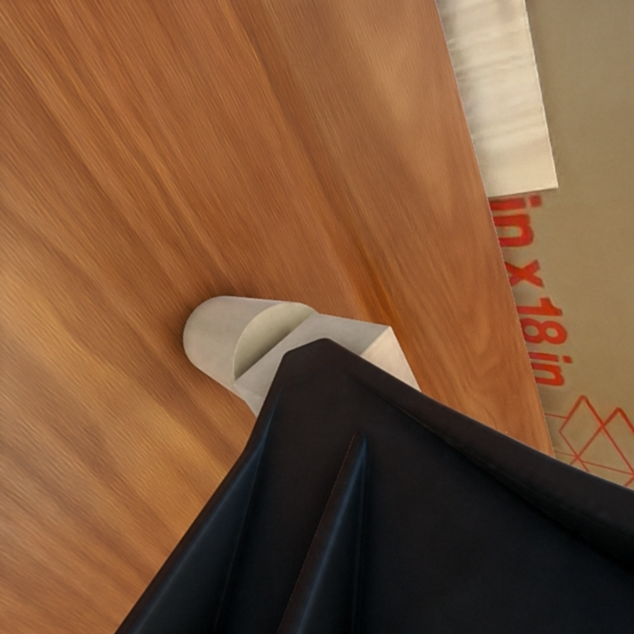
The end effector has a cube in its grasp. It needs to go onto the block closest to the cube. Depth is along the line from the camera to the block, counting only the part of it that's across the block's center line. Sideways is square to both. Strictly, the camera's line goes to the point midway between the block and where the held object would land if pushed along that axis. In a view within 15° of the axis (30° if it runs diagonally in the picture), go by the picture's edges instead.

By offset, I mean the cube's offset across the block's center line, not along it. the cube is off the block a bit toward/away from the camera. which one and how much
away, 3.6 mm
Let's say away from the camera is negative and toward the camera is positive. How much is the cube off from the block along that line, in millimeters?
-3.6 mm
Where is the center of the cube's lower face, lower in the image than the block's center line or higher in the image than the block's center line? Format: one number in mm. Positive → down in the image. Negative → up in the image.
4.9
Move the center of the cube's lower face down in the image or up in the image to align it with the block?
Up
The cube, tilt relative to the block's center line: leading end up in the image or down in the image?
Down
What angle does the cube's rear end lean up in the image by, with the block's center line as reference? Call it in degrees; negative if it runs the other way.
4.7
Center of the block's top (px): (286, 358)
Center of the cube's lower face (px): (301, 388)
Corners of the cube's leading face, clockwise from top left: (231, 383), (313, 310), (358, 392), (289, 464)
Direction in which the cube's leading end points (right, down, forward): [-0.60, -0.13, 0.79]
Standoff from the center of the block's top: 7.5 mm
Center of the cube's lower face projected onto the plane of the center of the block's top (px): (287, 379)
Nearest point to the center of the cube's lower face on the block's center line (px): (301, 366)
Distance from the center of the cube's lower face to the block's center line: 6.1 mm
